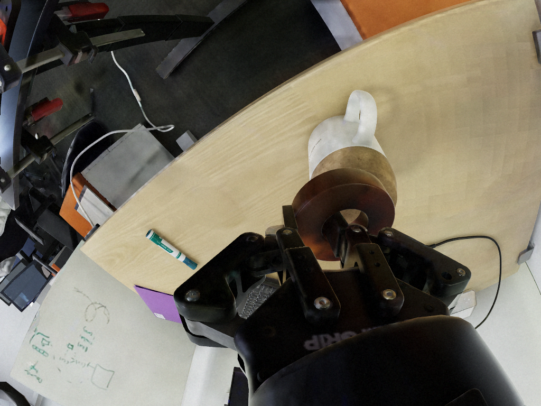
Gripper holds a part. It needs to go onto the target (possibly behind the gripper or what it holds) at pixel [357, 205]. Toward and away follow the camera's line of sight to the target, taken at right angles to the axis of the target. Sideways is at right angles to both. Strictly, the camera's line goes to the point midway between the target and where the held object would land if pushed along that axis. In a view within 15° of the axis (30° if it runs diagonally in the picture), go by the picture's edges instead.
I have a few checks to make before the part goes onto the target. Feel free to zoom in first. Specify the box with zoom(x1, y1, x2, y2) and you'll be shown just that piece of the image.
zoom(190, 60, 430, 300)
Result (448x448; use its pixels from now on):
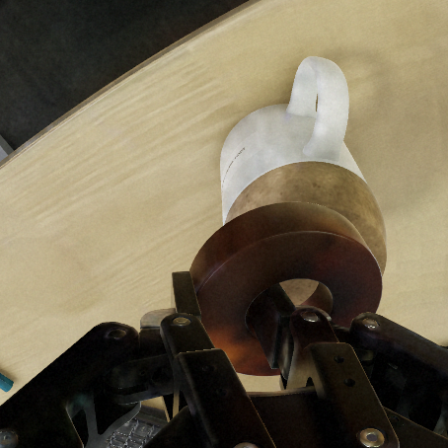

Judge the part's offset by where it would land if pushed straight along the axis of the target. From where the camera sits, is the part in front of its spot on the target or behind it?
in front

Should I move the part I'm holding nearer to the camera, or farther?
I should move it farther.

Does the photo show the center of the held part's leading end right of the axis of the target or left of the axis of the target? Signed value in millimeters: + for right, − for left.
-15

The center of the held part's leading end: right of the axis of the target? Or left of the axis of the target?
Left

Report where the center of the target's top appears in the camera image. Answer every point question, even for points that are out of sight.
[312, 271]

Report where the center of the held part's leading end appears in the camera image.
[279, 281]

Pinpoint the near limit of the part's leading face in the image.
[259, 205]

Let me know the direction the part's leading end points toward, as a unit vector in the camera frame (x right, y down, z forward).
[-0.01, -0.63, 0.78]

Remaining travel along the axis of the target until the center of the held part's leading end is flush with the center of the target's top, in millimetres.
28 mm

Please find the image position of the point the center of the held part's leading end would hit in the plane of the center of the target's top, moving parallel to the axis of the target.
[272, 240]
